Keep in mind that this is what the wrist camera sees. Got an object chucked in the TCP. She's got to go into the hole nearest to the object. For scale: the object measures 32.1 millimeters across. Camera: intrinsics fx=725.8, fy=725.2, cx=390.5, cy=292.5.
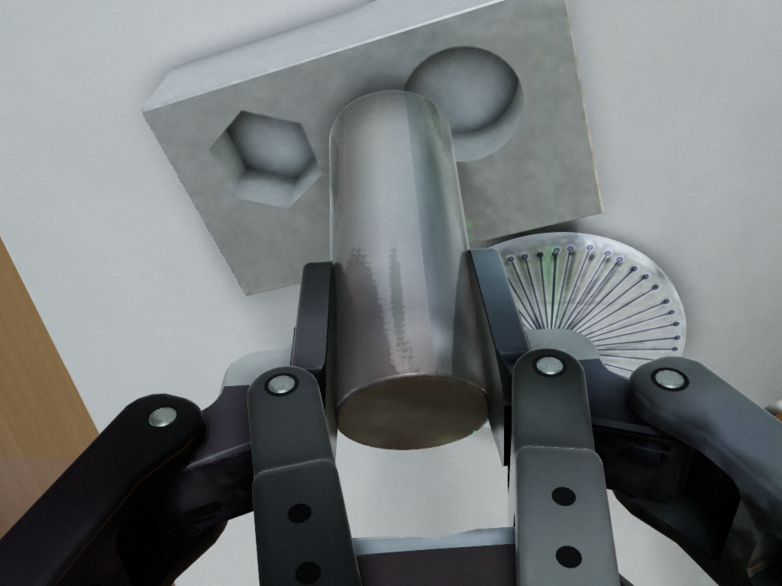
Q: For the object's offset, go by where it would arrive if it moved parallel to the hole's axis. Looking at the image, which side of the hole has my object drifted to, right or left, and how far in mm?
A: Left, 18.9 mm

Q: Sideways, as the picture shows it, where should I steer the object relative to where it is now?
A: Further right

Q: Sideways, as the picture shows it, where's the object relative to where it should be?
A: Too far left

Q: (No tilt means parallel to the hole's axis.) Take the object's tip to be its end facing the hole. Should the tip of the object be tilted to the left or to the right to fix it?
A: The tip should be tilted to the right.

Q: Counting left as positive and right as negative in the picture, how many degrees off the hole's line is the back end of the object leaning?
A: -6°

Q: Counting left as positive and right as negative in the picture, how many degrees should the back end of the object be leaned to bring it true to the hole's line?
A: 6°

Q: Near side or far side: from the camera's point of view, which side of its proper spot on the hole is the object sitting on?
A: Far side

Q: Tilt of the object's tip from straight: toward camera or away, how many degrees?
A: Toward, 15°

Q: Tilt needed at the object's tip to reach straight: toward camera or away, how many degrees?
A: Away, 15°
